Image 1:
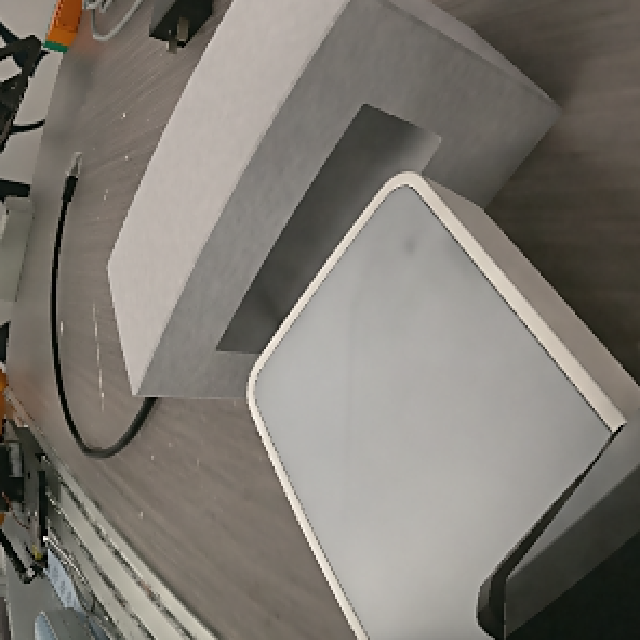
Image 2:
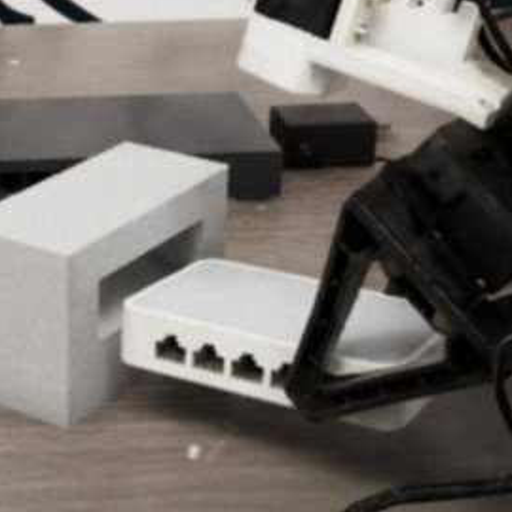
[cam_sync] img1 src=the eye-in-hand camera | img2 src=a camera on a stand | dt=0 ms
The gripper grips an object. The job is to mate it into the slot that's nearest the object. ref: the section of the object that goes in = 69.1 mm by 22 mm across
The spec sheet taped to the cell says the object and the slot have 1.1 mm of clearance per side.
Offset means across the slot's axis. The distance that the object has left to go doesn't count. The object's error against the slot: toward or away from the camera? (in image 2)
Toward
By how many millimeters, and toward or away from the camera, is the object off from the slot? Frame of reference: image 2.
0.8 mm toward the camera.
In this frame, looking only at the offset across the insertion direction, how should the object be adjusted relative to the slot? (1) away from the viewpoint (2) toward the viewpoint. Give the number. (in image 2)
1
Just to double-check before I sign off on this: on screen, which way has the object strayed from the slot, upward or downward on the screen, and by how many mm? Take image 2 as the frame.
Downward, 9.3 mm
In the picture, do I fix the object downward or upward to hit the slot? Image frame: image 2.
Fix it upward in the picture.
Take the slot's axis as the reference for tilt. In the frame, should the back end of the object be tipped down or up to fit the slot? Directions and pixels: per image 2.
down
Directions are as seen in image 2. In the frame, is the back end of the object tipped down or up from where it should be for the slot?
up
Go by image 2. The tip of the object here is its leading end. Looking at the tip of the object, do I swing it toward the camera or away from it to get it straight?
Away
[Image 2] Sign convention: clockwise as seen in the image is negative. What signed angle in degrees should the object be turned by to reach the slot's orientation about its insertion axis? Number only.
5.9
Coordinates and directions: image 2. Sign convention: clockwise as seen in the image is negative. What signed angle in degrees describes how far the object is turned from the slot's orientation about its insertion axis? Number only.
-5.9
